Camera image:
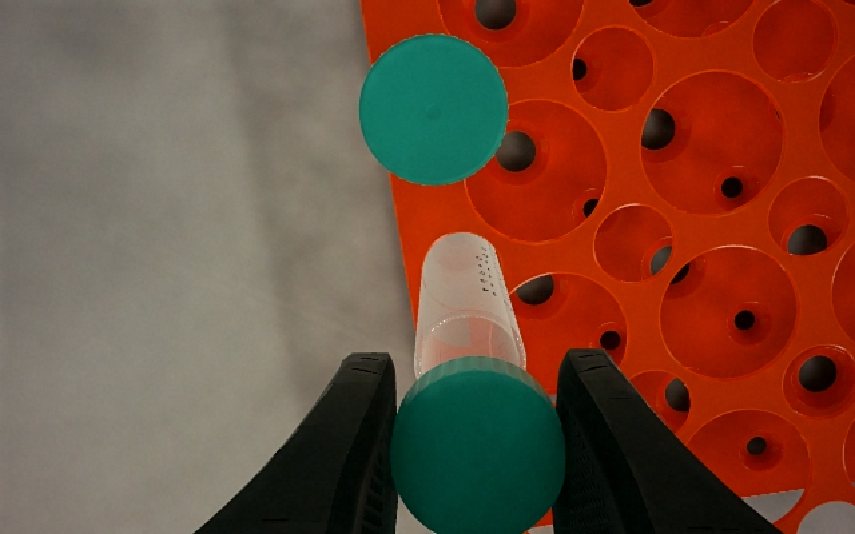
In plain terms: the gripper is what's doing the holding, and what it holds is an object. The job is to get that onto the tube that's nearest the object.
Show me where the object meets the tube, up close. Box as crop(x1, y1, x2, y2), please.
crop(290, 184, 640, 534)
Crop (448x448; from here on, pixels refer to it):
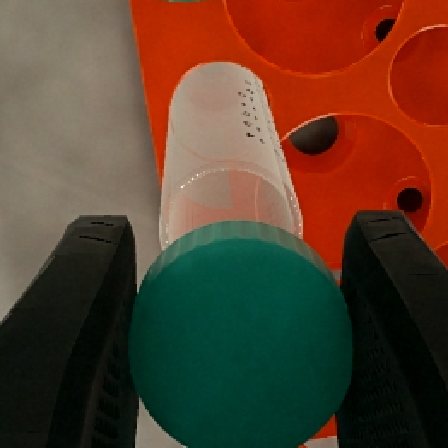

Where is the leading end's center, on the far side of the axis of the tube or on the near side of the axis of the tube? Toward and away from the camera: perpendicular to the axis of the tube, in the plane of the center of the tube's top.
Far side

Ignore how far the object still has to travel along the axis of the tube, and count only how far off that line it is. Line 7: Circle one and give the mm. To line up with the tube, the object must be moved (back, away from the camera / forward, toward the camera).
Forward, toward the camera, 4 mm

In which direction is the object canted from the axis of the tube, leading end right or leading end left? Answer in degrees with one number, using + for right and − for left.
0

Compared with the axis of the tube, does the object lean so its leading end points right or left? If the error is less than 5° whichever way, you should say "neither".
neither

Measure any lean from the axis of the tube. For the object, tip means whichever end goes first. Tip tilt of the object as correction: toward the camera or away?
As correction, the tip should be tilted 9° toward the camera.

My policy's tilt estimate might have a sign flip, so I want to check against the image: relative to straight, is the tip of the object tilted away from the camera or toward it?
The tip is tilted away from the camera.
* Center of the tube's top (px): [230, 230]
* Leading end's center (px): [239, 325]
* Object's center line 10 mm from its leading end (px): [241, 351]
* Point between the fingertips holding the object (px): [237, 283]
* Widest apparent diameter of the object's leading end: 215 px
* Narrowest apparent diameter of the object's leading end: 210 px
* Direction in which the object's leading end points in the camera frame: [0.03, -0.06, 1.00]
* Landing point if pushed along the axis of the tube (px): [232, 261]
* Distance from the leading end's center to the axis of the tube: 4 mm
